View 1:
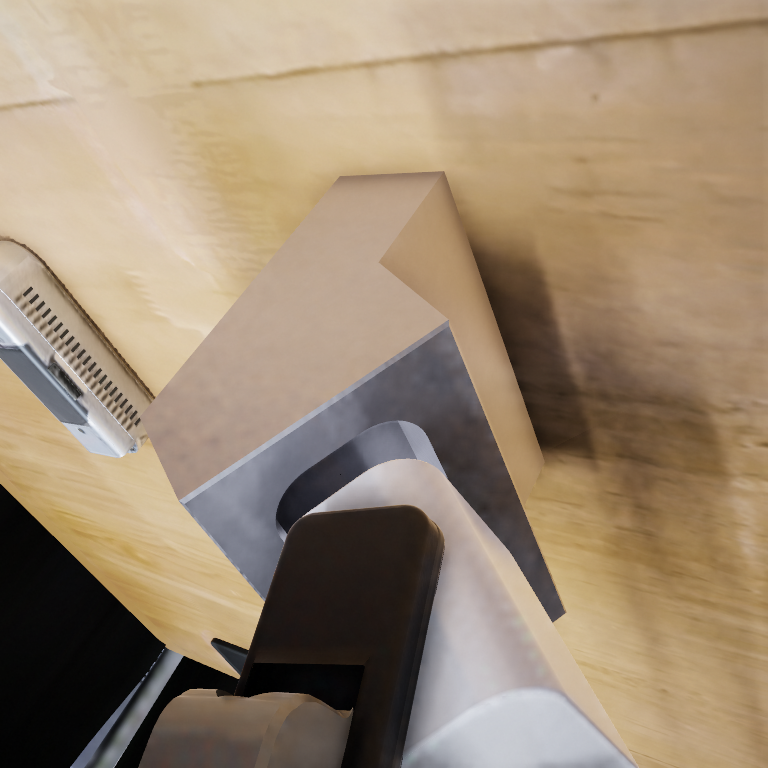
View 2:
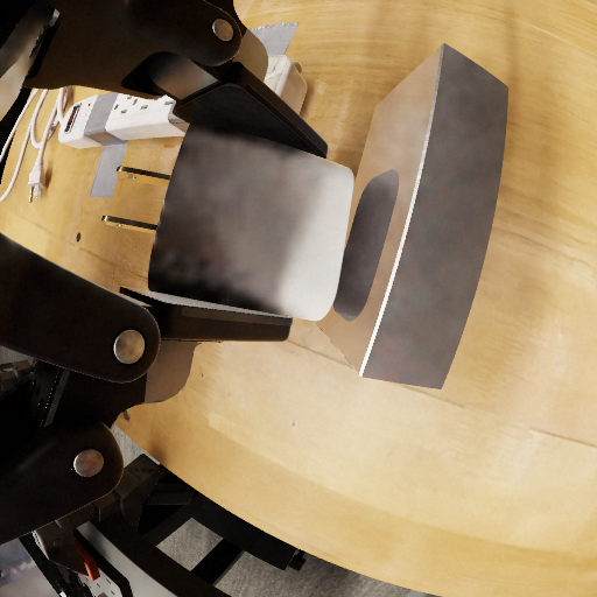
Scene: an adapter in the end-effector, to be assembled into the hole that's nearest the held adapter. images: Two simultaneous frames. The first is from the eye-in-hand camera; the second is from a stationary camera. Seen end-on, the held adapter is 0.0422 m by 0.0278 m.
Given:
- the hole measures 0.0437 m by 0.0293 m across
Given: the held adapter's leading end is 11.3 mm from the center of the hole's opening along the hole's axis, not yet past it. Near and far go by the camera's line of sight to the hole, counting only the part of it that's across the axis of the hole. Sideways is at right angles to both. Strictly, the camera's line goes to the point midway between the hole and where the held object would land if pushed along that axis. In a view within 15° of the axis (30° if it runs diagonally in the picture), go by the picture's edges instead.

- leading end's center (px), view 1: (405, 560)
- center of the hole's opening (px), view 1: (381, 530)
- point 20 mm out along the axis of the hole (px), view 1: (440, 607)
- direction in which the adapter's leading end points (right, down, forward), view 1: [-0.30, -0.54, 0.79]
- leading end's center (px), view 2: (322, 243)
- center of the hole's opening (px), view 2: (362, 243)
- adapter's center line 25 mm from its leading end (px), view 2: (233, 220)
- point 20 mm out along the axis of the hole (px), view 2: (296, 221)
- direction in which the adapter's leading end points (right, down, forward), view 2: [0.92, 0.18, 0.36]
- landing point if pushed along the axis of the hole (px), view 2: (359, 255)
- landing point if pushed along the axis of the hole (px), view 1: (374, 518)

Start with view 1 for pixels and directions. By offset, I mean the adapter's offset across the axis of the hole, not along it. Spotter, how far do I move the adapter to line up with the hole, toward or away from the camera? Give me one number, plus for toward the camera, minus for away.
-3.6 mm

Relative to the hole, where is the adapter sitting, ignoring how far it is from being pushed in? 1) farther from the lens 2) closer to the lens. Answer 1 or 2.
2

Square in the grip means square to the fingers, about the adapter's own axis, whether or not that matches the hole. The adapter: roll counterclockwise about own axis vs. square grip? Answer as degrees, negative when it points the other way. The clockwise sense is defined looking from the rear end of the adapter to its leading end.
1

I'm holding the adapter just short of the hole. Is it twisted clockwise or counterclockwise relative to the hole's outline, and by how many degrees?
Counterclockwise, 10 degrees.

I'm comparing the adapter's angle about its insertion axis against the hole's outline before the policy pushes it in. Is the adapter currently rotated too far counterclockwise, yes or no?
Yes.

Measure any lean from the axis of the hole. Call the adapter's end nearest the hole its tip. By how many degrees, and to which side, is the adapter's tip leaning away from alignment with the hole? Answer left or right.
10 degrees, right

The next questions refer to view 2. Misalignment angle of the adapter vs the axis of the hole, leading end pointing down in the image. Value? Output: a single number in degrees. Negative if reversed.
-1

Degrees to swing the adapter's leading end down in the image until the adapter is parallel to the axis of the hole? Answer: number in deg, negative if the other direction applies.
1

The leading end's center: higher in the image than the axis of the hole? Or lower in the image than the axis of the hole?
lower

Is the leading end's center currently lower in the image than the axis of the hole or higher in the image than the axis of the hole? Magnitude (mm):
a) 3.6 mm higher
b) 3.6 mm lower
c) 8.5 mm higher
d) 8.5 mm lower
b
